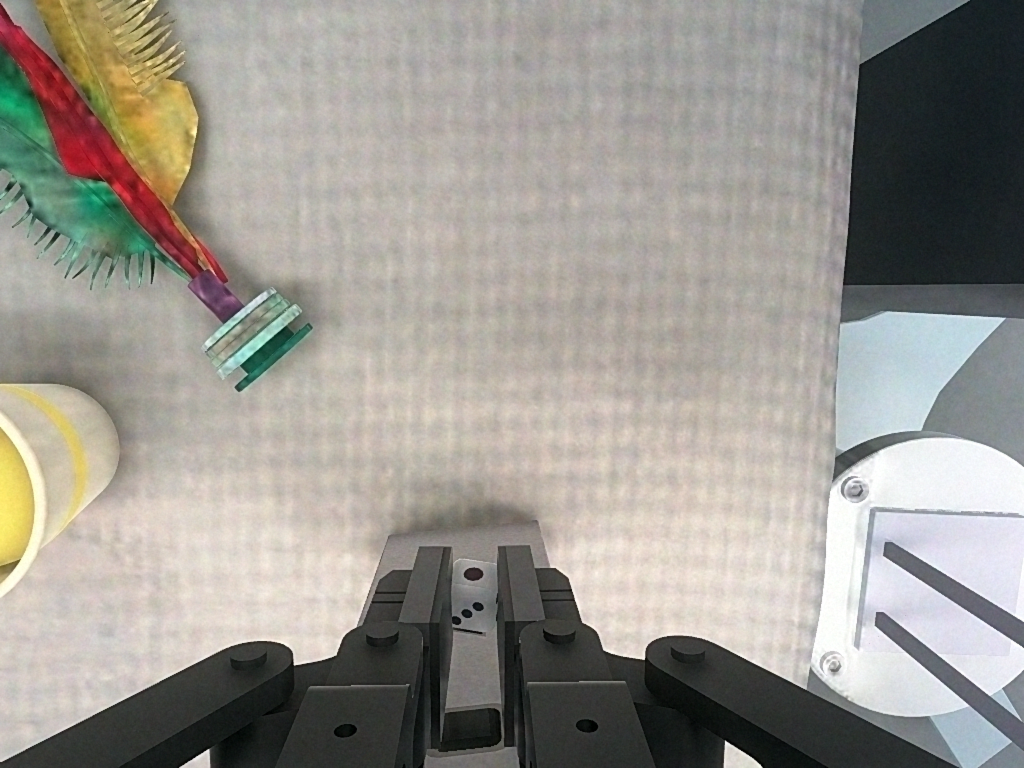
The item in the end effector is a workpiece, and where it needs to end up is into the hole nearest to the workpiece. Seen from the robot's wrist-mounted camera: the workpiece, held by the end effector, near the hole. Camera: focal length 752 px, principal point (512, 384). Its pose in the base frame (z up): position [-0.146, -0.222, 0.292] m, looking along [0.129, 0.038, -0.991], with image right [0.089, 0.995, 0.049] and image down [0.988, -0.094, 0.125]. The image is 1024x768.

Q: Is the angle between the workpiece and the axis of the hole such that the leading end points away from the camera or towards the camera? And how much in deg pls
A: Away, 20 degrees
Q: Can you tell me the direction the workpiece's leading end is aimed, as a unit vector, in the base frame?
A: [0.94, -0.08, -0.33]
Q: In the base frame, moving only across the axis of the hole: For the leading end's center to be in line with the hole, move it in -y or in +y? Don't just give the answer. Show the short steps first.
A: Move right ≈ -3.8 mm, along [0.00, 1.00, -0.06]
Move away from the camera ≈ 0.3 mm, along [0.00, -0.06, -1.00]
y: -3.8 × 1.0 + 0.3 × -0.06 = -3.8 mm
So: -y
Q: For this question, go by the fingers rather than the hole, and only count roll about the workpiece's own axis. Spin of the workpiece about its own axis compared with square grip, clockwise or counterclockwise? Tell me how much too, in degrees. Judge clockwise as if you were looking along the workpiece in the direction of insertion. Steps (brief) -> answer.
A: Across its leading end, its midline runs from (449, 611) to (498, 619)
Square in the fingers, that would run from (448, 615) to (499, 614)
So it's rolled about 14° clockwise
So: Clockwise, 14 degrees
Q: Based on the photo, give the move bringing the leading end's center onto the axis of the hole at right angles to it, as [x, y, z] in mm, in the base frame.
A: [0.0, -3.8, -0.1]
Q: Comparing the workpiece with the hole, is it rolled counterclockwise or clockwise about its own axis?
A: Clockwise
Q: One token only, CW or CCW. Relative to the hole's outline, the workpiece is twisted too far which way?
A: CW
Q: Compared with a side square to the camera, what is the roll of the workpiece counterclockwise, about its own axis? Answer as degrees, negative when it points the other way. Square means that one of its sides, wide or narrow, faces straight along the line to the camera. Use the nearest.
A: -15
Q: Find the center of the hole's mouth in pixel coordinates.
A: (467, 728)
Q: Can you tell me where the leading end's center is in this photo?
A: (473, 615)
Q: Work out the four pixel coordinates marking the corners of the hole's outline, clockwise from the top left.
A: (435, 713), (500, 706), (502, 745), (431, 753)
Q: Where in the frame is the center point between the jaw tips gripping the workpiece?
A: (474, 604)
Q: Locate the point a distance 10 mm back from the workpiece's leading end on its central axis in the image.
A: (473, 578)
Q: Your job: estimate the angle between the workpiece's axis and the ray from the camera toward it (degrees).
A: 46 degrees
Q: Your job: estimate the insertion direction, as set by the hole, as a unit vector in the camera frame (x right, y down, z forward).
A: [0.09, 0.99, 0.13]
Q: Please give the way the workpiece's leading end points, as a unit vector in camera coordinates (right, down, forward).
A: [-0.02, 0.89, 0.45]
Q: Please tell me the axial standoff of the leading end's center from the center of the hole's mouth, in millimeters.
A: 25.7 mm
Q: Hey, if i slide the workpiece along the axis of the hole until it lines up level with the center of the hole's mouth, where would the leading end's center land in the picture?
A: (485, 727)
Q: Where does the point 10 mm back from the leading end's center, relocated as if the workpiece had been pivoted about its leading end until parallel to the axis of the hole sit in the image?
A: (469, 570)
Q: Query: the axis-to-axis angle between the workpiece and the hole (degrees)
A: 20 degrees
